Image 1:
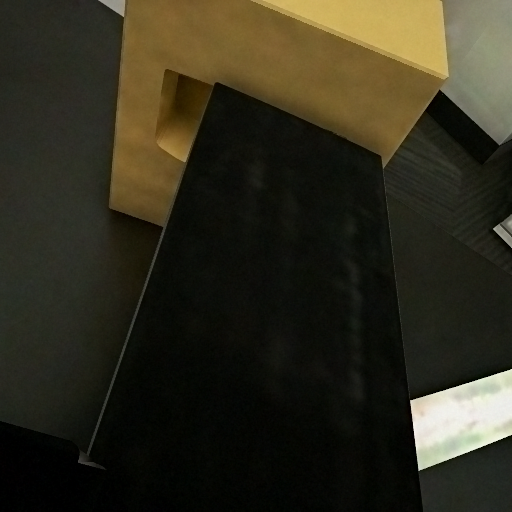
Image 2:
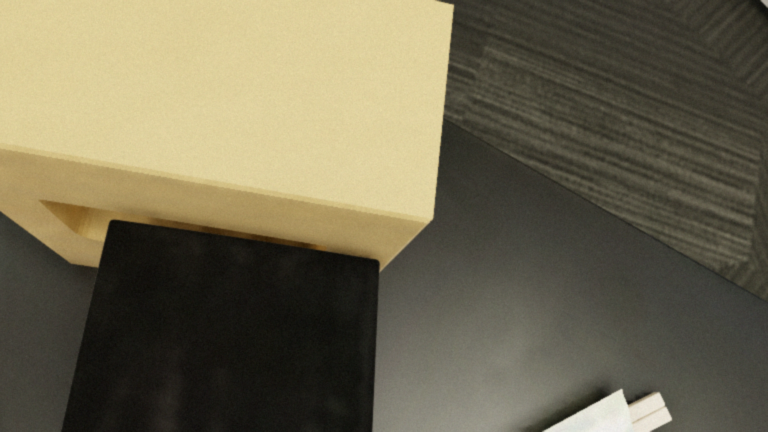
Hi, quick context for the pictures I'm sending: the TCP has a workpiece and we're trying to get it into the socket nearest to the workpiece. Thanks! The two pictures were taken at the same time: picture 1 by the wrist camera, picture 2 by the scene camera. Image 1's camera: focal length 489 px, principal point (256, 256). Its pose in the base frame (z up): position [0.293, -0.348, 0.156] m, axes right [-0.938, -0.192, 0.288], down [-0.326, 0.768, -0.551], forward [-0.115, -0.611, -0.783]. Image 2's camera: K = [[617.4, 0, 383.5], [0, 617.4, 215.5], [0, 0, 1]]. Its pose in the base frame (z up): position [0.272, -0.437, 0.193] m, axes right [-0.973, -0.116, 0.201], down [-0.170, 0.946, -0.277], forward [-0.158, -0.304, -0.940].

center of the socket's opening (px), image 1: (244, 144)
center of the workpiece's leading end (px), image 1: (281, 156)
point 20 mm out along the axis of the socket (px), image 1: (229, 187)
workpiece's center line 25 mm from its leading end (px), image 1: (274, 209)
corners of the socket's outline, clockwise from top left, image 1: (165, 66), (349, 137), (308, 207), (151, 150)
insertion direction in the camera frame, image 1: [0.19, -0.77, 0.61]
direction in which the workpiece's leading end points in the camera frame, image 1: [0.11, -0.72, 0.69]
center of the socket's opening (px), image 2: (194, 242)
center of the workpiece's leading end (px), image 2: (245, 260)
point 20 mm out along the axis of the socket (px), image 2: (174, 332)
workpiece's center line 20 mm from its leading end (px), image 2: (232, 351)
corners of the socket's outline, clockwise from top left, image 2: (36, 198), (327, 246), (313, 275), (80, 239)
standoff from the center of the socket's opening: 3 mm
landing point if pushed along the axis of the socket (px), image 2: (248, 248)
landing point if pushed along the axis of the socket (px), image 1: (282, 150)

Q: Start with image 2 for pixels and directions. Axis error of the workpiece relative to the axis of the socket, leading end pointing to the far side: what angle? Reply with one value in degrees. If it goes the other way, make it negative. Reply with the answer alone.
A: 6.7

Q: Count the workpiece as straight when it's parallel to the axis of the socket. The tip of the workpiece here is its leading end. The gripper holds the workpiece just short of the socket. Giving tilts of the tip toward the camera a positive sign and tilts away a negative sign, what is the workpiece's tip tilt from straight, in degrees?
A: -6.7°

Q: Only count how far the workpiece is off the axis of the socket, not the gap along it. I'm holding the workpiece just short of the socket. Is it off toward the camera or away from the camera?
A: It's off toward the camera.

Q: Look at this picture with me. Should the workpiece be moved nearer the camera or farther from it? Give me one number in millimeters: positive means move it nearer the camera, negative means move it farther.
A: -4 mm

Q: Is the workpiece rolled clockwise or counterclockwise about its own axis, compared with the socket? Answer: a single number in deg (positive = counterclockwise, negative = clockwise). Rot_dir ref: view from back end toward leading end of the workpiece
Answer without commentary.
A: -5.0

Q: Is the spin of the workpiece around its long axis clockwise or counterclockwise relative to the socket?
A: clockwise

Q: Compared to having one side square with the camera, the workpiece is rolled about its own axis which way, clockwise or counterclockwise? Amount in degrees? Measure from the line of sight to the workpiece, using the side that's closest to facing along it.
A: 2.9 degrees clockwise

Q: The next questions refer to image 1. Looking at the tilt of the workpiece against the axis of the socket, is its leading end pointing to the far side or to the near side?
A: far side

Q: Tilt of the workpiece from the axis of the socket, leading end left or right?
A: left

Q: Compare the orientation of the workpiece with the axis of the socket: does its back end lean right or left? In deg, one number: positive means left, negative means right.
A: -3.5
